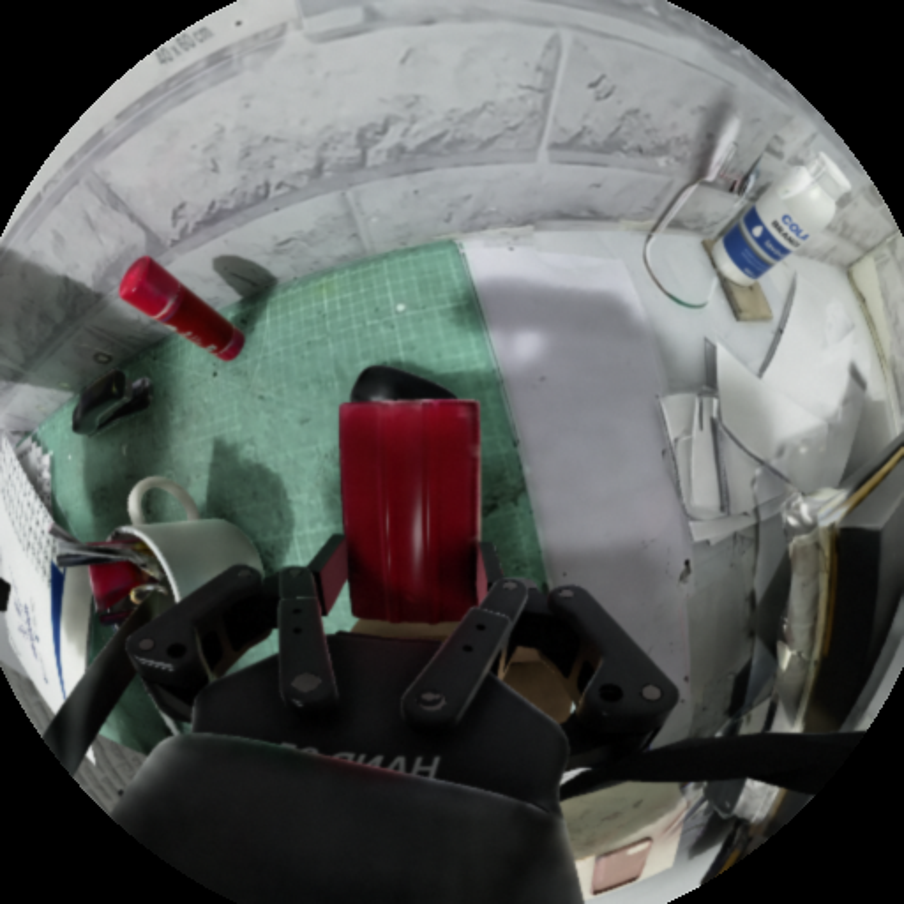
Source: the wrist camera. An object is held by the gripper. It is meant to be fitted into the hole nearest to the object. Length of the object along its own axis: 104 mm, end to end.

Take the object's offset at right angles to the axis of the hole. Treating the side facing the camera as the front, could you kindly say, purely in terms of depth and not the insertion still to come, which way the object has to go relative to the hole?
Toward the front

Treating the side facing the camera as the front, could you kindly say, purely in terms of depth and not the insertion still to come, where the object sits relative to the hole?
Behind it

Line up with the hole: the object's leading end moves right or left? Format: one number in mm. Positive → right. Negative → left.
13.9

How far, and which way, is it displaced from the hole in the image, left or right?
13.9 mm left

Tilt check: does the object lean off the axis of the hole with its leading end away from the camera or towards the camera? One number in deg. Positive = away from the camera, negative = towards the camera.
9

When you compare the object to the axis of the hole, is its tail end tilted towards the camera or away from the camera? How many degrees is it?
Towards, 9 deg

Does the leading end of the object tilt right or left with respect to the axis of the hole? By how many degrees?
Left, 1 deg
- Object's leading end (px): [414, 622]
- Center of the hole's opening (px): [444, 638]
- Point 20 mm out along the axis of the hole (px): [442, 600]
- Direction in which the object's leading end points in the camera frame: [0.01, 1.00, 0.05]
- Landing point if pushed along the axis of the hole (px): [415, 637]
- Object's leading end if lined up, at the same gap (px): [443, 623]
